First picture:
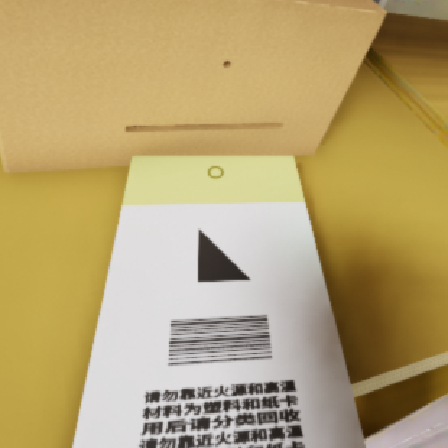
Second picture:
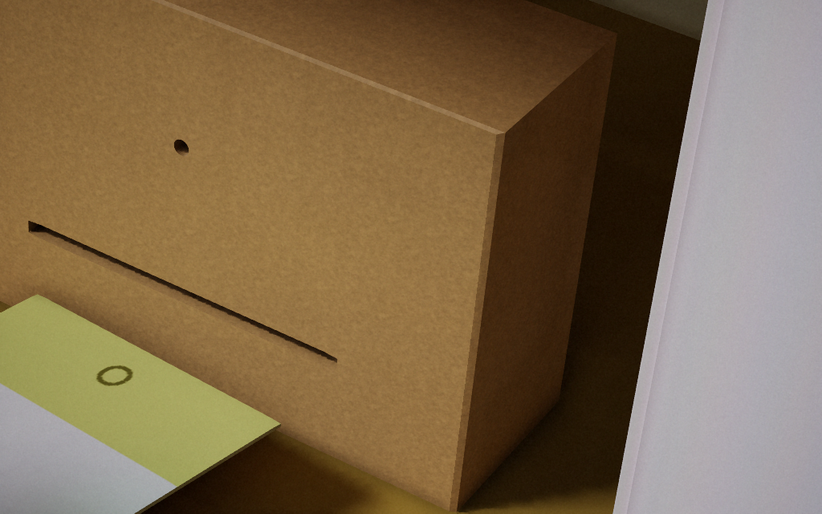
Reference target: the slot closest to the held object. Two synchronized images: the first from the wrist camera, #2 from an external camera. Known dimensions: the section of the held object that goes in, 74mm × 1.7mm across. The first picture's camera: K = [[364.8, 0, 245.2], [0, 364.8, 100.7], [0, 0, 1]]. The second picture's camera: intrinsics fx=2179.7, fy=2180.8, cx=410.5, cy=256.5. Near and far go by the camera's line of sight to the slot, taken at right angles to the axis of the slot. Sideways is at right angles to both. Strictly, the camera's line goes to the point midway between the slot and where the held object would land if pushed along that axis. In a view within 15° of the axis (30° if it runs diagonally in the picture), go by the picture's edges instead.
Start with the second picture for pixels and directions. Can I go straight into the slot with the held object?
No. Swing the held object's rear end 8° down in the image and 9° towards the camera, pivoting on its leading end. Turn it 9° clockwise, as seen from its rear end. Shift the held object 6.6 mm up in the image and 6.4 mm towards the camera. Then guide it straight in.
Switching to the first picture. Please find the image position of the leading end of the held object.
(215, 156)
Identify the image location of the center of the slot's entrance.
(210, 127)
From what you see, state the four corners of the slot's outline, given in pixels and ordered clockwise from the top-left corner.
(125, 126), (284, 122), (281, 127), (124, 132)
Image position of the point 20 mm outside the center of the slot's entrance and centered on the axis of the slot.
(221, 159)
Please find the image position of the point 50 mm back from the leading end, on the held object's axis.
(217, 263)
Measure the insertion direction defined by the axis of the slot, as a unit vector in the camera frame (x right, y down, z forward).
[-0.30, -0.63, 0.72]
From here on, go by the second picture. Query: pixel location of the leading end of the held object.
(153, 356)
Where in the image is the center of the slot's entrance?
(177, 293)
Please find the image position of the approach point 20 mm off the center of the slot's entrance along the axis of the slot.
(116, 342)
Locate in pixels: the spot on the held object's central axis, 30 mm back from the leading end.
(34, 426)
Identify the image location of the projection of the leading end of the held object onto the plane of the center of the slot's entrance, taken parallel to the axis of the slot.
(182, 331)
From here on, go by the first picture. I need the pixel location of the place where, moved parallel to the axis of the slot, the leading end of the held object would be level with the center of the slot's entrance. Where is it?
(210, 140)
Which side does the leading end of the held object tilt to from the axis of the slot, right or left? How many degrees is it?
Right, 12°
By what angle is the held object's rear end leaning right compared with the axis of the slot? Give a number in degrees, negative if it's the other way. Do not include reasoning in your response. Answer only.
-12
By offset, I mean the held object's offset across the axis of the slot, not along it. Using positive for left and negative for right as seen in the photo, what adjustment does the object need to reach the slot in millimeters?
-2.3 mm
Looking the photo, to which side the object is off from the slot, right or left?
Left
